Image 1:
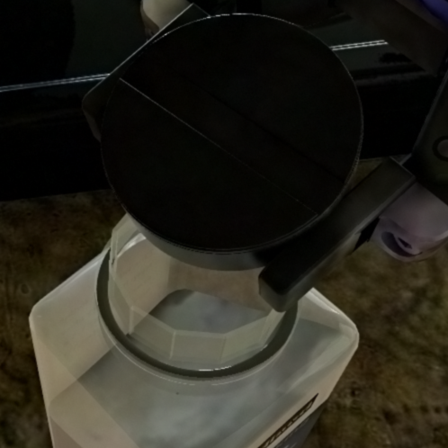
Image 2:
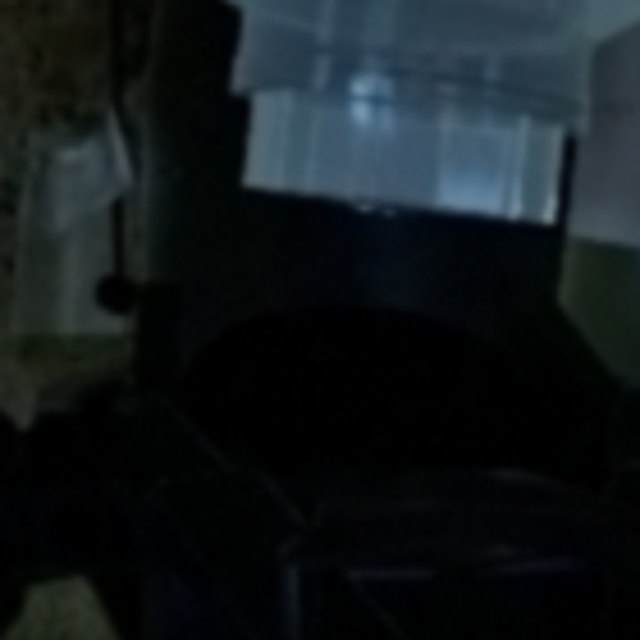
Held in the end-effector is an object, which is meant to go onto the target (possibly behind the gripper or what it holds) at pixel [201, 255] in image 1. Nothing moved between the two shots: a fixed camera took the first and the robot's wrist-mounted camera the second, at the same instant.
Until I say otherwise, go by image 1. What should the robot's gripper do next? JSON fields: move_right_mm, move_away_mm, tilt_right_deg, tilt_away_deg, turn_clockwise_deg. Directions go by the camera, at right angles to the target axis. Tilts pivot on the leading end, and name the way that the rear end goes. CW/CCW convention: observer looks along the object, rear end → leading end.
{"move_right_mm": -2.8, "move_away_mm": -10.2, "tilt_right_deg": 8, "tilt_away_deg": 20, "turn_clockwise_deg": 0}
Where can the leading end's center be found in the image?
(231, 158)
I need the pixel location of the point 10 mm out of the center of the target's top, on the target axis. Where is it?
(205, 234)
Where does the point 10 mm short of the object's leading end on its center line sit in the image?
(227, 142)
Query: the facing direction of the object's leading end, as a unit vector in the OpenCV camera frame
[0.32, 0.26, 0.91]
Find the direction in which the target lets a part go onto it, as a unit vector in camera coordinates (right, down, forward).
[0.10, 0.56, 0.83]
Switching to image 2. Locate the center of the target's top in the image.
(399, 203)
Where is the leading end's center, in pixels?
(363, 390)
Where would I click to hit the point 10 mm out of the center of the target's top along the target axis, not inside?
(391, 267)
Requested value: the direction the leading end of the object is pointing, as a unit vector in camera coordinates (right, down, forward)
[0.02, -0.91, -0.40]
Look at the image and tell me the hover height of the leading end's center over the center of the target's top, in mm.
28.0
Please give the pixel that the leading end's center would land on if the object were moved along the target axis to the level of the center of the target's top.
(387, 203)
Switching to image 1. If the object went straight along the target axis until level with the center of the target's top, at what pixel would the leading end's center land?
(217, 226)
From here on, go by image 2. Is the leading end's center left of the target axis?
Yes
